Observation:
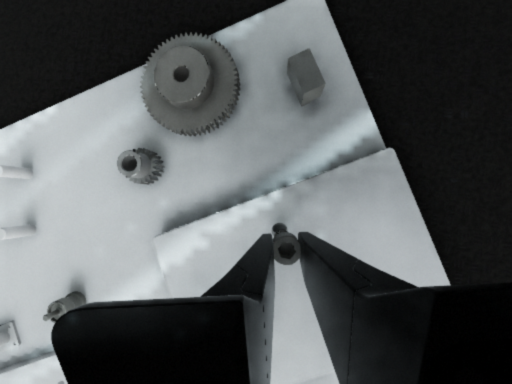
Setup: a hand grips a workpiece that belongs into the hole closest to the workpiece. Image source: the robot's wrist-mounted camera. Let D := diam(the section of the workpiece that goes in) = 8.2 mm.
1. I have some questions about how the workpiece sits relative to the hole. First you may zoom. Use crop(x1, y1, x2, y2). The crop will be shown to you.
crop(230, 190, 330, 290)
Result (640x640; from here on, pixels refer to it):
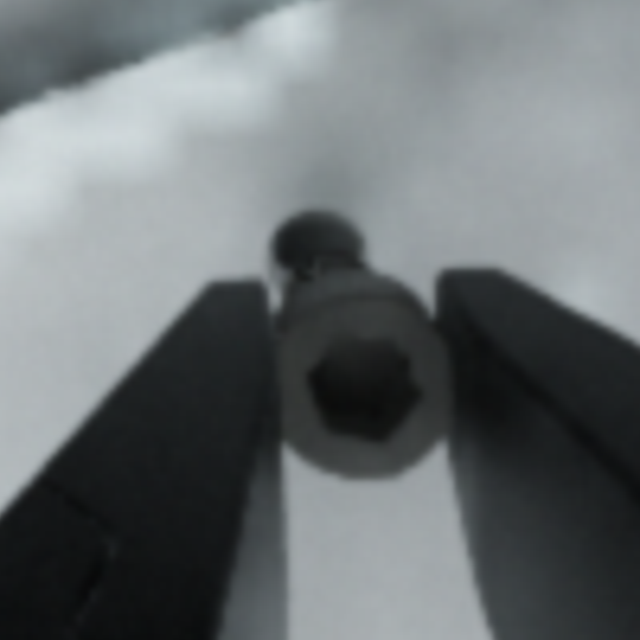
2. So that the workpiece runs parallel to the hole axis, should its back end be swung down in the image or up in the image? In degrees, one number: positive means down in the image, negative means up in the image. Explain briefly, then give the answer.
Leading end at (329, 295)
20 mm back along its center line: (351, 355)
If it were straight, that would be at (330, 339)
The difference has a component of 15.6 px down in the image
At about 14.06 px/mm, that's 15.6 / 14.06 = 1.1 mm
Its back end leans asin(1.1 / 20) = 3° that way, so its leading end points up in the image
Answer: -3
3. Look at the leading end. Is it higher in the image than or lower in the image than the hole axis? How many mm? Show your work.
Leading end at (329, 295), hole at (317, 260)
Gap along the axis ≈ 7.2 mm
Pushed straight in, it lands at (328, 282)
Its miss has a component of 22.4 px down in the image
Scale that way ≈ 11.25 px/mm
Offset = 22.4 / 11.25 = 2.0 mm
Answer: 2.0 mm lower
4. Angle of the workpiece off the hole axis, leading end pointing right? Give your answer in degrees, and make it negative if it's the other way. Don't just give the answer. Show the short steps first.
Leading end at (329, 295)
20 mm back along its center line: (351, 355)
If it were straight, that would be at (330, 339)
The difference has a component of 21.0 px right
At about 14.08 px/mm, that's 21.0 / 14.08 = 1.5 mm
Its back end leans asin(1.5 / 20) = 4° that way, so its leading end points left
Answer: -4
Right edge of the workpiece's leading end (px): (378, 295)
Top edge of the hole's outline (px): (317, 209)
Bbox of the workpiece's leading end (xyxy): [280, 247, 377, 343]
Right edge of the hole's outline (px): (368, 260)
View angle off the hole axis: 8°
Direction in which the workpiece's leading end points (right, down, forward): [0.03, -0.03, 1.00]
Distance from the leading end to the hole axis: 2.2 mm
